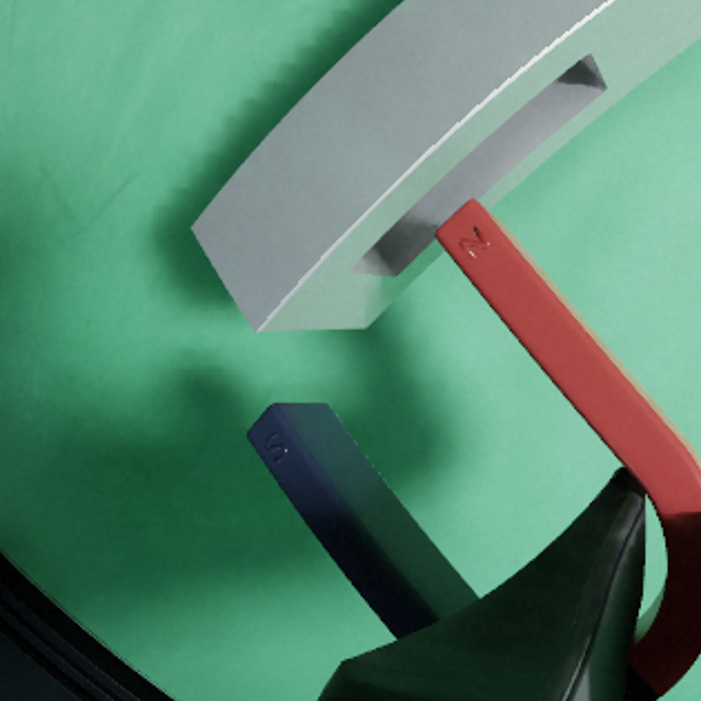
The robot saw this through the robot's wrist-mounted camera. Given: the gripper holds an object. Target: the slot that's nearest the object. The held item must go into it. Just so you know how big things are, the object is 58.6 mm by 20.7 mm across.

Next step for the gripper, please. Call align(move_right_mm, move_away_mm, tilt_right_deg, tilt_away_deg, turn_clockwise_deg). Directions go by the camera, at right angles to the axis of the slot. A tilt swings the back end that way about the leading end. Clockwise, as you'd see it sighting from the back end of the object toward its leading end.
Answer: align(33.2, 5.0, 0, 5, -5)

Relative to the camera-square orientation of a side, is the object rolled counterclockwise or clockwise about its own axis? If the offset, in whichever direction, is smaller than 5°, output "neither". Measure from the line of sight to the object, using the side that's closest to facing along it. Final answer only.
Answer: Counterclockwise

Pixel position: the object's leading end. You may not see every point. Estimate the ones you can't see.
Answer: (371, 323)

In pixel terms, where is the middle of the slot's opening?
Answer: (480, 172)

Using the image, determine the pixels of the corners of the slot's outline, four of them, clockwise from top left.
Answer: (347, 271), (590, 51), (608, 89), (395, 277)

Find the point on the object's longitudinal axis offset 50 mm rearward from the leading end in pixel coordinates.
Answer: (547, 545)

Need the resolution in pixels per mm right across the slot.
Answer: 5.2

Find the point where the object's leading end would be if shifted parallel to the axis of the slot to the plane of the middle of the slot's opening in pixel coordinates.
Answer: (336, 275)
